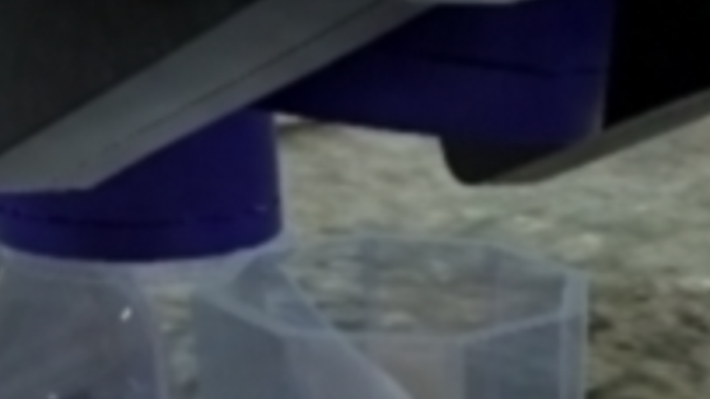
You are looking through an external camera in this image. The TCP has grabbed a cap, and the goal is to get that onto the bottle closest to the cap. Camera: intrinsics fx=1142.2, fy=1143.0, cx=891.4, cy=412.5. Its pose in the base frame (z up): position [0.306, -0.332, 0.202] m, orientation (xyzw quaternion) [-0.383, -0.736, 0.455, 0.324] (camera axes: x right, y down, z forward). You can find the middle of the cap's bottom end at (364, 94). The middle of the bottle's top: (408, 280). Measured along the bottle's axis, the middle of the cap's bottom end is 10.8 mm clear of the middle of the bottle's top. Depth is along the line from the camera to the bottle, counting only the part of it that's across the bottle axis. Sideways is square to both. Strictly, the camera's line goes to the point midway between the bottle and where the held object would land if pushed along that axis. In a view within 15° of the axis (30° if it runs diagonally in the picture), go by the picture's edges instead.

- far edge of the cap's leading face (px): (365, 70)
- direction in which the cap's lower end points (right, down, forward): [-0.20, 0.93, 0.30]
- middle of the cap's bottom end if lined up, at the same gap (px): (402, 110)
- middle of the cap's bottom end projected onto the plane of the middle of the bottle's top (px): (371, 258)
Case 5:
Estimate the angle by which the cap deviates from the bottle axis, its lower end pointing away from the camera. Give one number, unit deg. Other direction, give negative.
-2
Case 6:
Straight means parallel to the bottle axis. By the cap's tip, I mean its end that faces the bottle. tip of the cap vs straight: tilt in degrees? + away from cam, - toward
-2°
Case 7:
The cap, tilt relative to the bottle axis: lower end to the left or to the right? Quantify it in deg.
5 deg left
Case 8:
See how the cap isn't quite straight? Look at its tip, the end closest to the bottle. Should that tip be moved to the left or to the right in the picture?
Right
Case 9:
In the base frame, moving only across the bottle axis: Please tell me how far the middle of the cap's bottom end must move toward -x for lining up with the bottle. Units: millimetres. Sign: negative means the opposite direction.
-1
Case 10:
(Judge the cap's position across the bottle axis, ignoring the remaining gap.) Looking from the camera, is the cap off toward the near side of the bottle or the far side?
Far side
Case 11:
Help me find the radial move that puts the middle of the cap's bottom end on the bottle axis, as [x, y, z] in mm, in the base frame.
[1.3, 5.2, 0.0]
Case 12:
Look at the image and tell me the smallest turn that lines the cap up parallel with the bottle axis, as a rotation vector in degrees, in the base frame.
[1, 6, 0]
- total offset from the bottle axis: 5 mm
